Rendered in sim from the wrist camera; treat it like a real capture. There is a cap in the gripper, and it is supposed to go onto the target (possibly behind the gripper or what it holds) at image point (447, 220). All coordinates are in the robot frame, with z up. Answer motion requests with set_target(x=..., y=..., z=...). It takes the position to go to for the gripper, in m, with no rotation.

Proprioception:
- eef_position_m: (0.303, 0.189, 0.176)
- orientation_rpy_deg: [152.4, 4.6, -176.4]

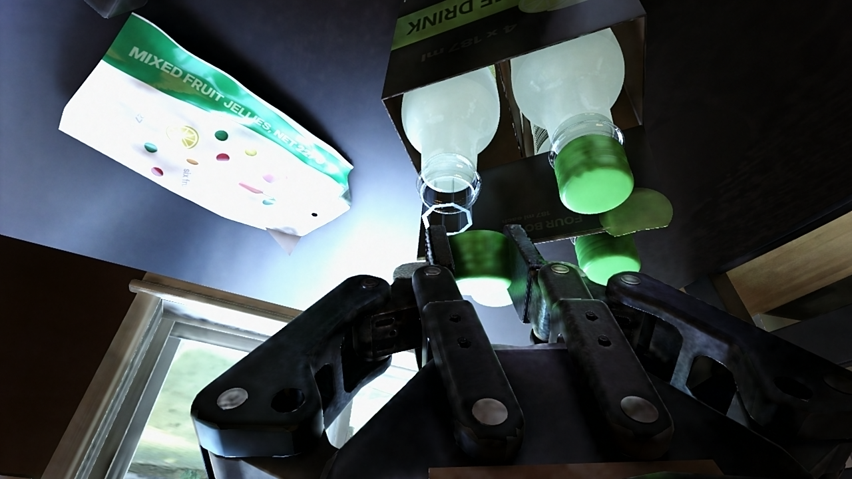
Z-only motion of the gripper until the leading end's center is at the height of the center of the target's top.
set_target(x=0.303, y=0.189, z=0.164)
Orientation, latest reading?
[152.4, 4.6, -176.4]
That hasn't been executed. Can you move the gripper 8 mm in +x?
set_target(x=0.311, y=0.189, z=0.176)
